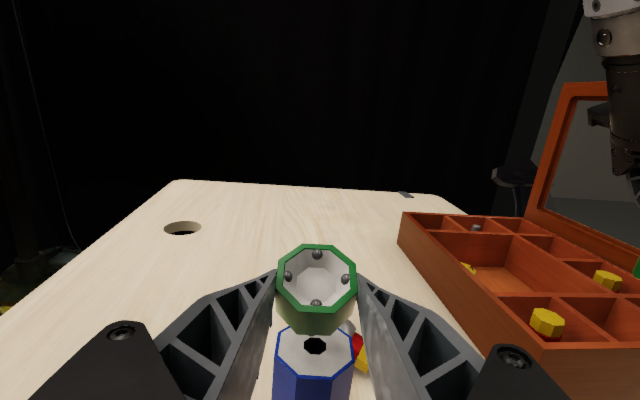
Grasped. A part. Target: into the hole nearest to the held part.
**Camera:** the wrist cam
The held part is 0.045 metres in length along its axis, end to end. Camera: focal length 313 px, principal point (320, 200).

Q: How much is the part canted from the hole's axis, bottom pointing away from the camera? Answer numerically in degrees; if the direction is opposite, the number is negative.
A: 24
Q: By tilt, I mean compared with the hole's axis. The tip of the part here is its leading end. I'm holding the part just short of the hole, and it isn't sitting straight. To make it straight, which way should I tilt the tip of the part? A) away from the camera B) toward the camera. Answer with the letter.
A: B
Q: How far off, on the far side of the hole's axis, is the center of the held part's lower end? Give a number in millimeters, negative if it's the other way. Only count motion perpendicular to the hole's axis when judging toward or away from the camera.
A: 2.8
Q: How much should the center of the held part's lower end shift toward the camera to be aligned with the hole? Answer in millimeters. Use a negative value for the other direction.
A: 2.8
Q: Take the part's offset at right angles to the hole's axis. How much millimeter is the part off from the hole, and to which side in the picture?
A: 2.6 mm to the left
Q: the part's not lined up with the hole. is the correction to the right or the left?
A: to the right
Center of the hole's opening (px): (315, 345)
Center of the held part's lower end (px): (311, 330)
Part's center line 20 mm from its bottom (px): (313, 309)
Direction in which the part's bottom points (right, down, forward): [-0.07, 0.74, 0.67]
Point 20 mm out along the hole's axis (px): (319, 309)
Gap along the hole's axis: 5.8 mm
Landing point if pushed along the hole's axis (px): (310, 340)
